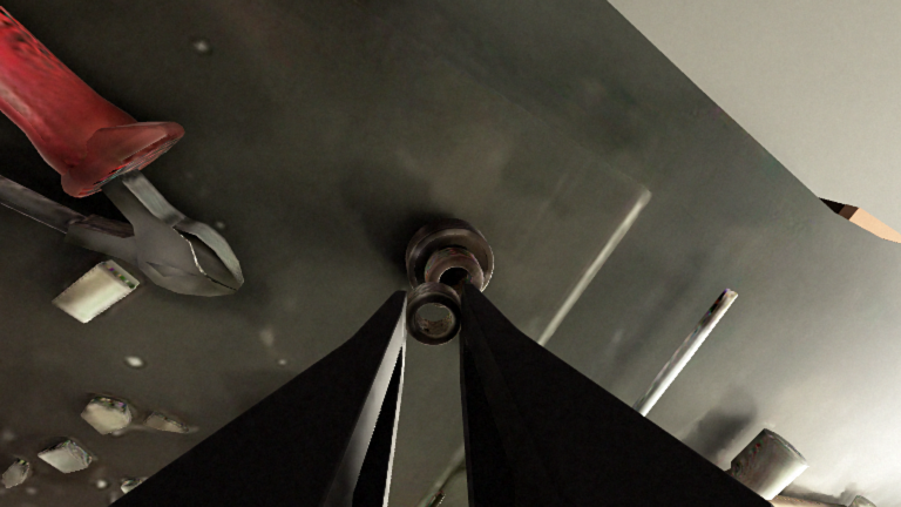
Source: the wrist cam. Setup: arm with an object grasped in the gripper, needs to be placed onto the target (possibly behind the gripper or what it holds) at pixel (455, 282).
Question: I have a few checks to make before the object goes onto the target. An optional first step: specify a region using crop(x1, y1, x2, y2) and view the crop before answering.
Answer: crop(370, 170, 580, 380)
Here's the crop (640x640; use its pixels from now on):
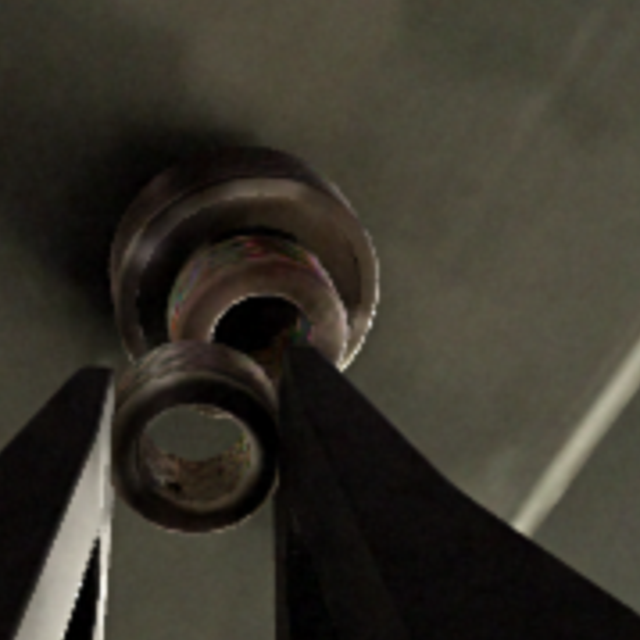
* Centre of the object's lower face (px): x=195, y=413
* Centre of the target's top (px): x=263, y=343
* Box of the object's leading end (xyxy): [110, 336, 278, 487]
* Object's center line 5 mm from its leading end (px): x=195, y=438
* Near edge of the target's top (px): x=239, y=266
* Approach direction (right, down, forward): [-0.18, -0.41, 0.90]
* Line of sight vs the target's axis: 31 deg
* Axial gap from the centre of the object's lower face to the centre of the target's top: 0.013 m
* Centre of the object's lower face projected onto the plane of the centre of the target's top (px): x=178, y=349
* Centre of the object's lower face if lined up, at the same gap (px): x=288, y=406
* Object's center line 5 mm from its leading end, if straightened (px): x=202, y=442

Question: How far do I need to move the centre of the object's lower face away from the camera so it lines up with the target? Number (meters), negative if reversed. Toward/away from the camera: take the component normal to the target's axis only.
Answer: 0.003

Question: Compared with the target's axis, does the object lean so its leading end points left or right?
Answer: Right

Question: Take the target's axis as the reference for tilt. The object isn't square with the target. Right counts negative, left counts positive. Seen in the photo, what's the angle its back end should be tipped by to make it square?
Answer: -6°

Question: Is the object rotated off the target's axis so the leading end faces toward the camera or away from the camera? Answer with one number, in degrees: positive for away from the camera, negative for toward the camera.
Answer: 7

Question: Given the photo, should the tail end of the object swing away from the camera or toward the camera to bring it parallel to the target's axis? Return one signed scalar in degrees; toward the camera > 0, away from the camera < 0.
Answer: -7
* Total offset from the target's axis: 0.009 m
